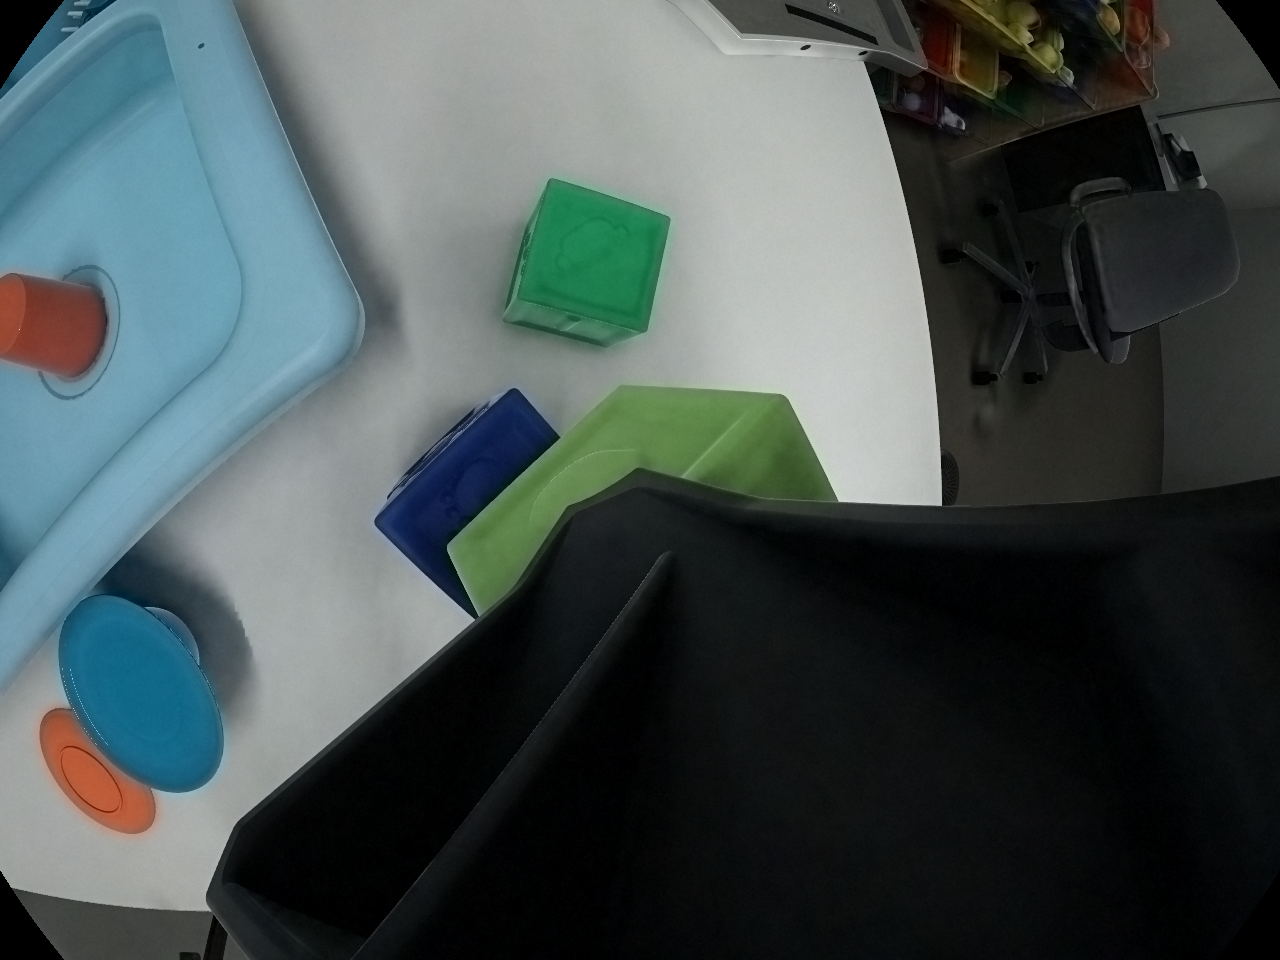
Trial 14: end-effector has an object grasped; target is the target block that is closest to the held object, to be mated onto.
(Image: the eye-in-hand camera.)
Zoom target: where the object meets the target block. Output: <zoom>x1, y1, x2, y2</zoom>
<zoom>320, 290, 880, 850</zoom>
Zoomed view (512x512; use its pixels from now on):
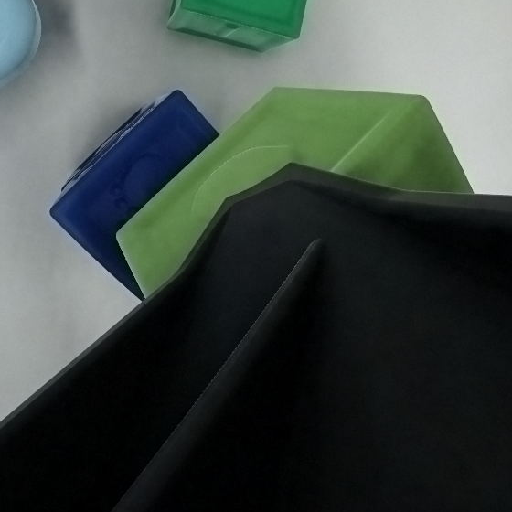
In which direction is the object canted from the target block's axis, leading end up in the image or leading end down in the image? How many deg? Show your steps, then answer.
Leading end at [259, 229]
10 mm back along its center line: [277, 241]
If it were straight, that would be at [272, 238]
The difference has a component of 3.1 px down in the image
At about 3.96 px/mm, that's 3.1 / 3.96 = 0.8 mm
Its tail end leans asin(0.8 / 10) = 5° that way, so its leading end points up in the image
Answer: 5° up
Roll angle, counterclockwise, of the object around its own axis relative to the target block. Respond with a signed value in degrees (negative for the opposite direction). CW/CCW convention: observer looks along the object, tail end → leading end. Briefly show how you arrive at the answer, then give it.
Across its leading end, its midline runs from [185, 302] to [330, 159]
Matched to the target block, that would run from [187, 304] to [329, 158]
So it's rolled about 1° clockwise
Answer: -1
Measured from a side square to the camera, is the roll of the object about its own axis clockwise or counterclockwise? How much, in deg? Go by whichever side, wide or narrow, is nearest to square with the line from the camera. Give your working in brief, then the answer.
Across its leading end, its midline runs from [185, 302] to [330, 159]
Square to the camera, that would run from [202, 314] to [317, 145]
So it's rolled about 13° clockwise
Answer: 13° clockwise
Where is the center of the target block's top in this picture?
[172, 213]
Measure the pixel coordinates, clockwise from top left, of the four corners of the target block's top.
[46, 213], [179, 85], [290, 212], [171, 330]
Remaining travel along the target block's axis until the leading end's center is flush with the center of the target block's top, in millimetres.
Unclear when looking along the axis: about 15 to 30 mm. A look from the side would settle it.
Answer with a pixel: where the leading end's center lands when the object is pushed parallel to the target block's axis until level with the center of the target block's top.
[235, 212]
